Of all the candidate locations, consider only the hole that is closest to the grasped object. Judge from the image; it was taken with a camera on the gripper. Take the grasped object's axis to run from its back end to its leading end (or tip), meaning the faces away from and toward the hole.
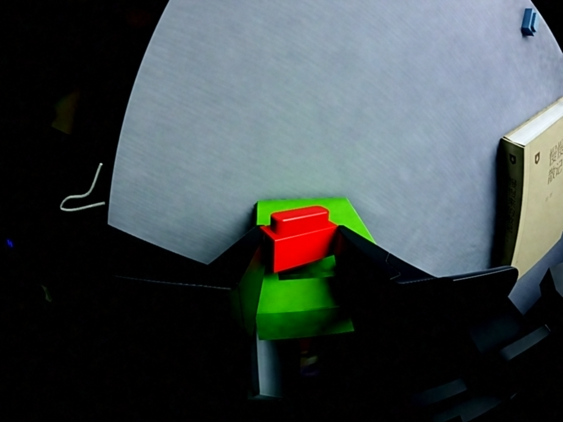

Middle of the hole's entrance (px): [313, 265]
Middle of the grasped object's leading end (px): [298, 256]
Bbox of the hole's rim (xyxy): [276, 252, 352, 280]
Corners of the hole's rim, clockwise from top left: [276, 256], [342, 252], [352, 274], [278, 280]
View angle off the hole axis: 47°
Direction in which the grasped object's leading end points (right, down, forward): [-0.02, 0.94, 0.34]
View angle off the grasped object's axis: 59°
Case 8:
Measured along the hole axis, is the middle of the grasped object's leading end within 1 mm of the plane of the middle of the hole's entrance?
No
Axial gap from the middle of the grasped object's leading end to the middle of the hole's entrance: 6.0 mm
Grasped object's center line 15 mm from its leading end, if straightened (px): [299, 229]
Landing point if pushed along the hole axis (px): [297, 265]
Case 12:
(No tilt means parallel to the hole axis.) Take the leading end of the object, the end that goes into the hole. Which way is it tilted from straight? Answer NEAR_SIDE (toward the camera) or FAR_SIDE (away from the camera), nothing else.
NEAR_SIDE
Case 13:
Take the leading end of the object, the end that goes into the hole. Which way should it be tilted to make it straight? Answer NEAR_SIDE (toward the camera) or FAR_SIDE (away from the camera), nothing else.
FAR_SIDE
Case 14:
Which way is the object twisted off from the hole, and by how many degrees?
Counterclockwise, 24°
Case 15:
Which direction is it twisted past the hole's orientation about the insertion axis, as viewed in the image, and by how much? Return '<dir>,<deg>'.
counterclockwise,24
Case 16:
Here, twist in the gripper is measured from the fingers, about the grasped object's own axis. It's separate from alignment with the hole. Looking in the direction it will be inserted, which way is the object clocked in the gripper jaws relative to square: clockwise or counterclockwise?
Counterclockwise
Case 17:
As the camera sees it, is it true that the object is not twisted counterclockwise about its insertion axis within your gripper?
No
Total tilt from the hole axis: 10°
